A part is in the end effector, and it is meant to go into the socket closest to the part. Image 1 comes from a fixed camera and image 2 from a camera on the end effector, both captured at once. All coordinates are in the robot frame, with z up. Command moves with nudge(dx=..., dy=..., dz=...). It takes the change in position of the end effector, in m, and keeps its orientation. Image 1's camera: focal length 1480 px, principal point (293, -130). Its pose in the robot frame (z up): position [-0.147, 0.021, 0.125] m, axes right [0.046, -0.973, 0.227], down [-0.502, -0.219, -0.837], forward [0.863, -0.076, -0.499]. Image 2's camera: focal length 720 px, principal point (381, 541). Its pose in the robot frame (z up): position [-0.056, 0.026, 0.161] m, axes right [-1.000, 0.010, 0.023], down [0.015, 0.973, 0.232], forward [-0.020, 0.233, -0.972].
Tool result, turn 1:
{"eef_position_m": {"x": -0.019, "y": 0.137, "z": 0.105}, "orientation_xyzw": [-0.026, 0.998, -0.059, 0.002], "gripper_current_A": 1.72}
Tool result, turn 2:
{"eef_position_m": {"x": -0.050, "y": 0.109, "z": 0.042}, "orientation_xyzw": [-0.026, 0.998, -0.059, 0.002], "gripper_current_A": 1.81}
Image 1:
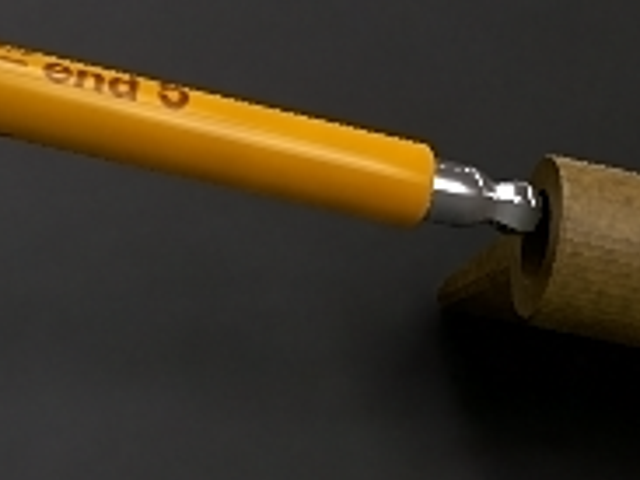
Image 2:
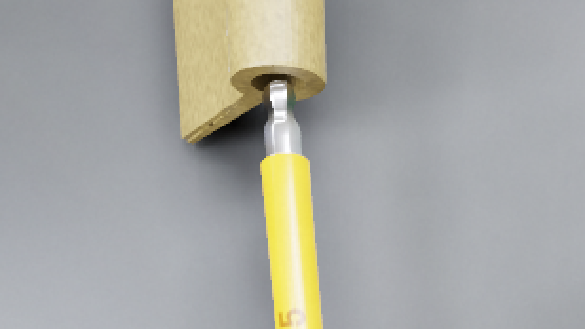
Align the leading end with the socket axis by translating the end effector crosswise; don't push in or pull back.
nudge(dx=0.000, dy=0.000, dz=-0.003)
